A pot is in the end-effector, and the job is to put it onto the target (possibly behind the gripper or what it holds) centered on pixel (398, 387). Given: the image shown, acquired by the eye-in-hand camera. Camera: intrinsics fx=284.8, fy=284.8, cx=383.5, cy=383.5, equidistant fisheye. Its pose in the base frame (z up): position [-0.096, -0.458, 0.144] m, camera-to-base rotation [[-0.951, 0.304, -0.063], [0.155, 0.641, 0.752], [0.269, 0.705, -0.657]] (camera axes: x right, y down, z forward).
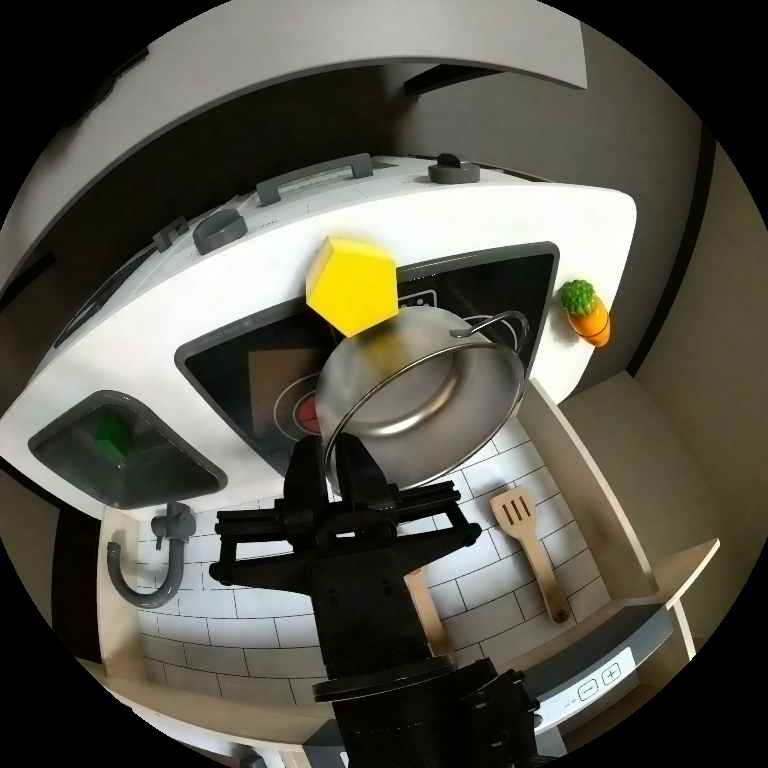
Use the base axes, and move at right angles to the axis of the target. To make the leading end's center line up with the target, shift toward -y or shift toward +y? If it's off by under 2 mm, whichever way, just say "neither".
+y
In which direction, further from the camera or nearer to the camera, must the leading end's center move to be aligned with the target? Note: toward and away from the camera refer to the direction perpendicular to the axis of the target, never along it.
Further
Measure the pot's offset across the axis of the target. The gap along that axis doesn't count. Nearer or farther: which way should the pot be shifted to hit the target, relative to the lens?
Farther
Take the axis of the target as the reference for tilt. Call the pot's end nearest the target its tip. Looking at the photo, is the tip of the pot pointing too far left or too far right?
It's pointing too far left.
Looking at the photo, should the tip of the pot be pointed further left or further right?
It should be pointed further right.
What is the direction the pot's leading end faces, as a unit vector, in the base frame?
[0.13, 0.02, -0.99]
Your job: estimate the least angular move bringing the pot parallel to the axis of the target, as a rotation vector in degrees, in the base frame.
[-1, 7, 0]
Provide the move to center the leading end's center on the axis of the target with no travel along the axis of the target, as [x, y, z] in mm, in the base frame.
[-3.7, 33.6, 0.0]
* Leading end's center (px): (395, 376)
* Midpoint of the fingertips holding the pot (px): (327, 450)
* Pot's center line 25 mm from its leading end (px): (413, 403)
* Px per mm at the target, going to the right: 1.3
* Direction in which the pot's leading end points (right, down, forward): [-0.38, -0.65, 0.66]
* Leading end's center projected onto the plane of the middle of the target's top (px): (387, 357)
